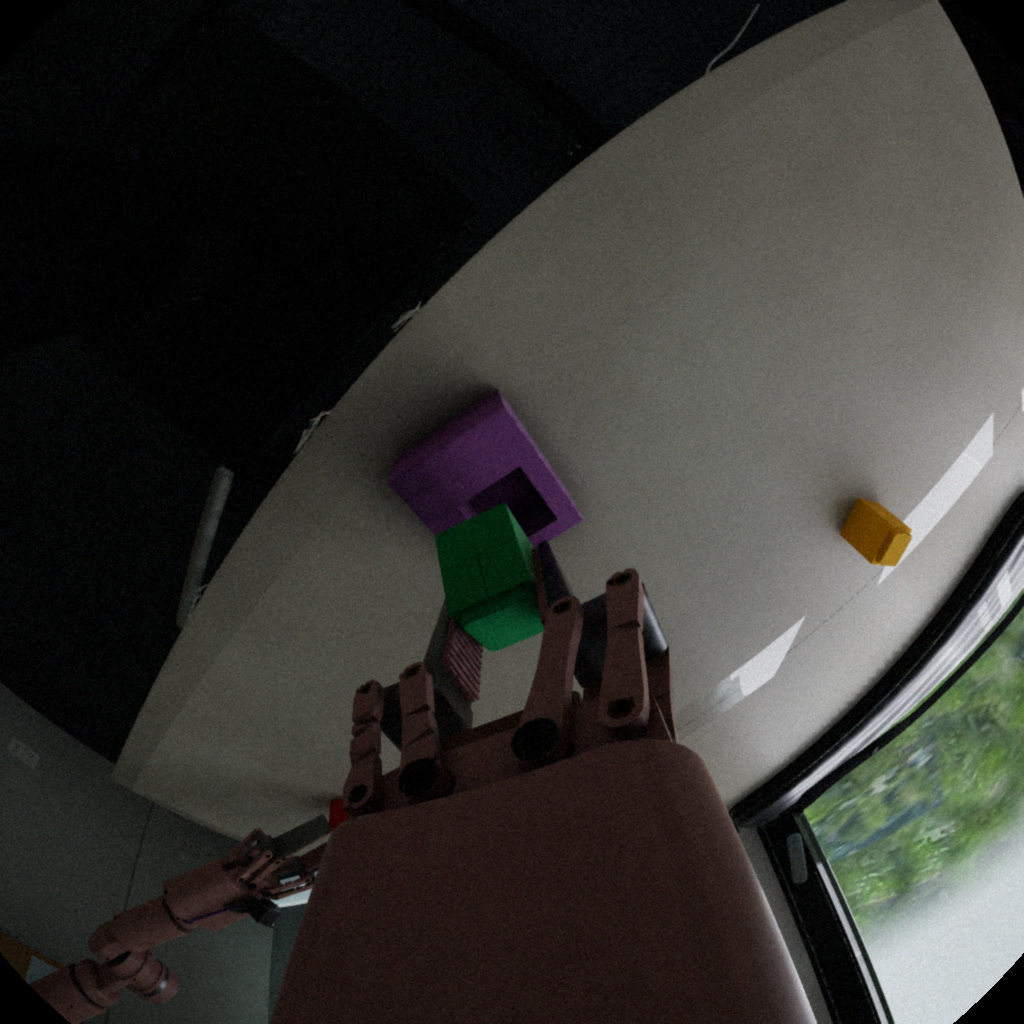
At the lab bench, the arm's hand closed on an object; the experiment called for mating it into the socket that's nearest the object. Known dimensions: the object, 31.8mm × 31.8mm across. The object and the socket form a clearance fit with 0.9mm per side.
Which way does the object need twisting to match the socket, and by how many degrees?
Counterclockwise, 7.6°
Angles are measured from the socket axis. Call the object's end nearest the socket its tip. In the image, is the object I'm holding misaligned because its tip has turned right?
No
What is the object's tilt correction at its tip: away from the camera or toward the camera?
The tip needs 15.2° away from the camera.
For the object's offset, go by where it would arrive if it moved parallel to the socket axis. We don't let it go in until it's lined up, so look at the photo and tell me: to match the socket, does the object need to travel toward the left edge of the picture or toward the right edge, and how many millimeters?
Toward the right edge, 12 mm
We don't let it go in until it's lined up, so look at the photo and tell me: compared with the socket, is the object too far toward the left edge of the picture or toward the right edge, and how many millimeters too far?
Toward the left edge, 12 mm
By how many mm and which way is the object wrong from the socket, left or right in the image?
12 mm left
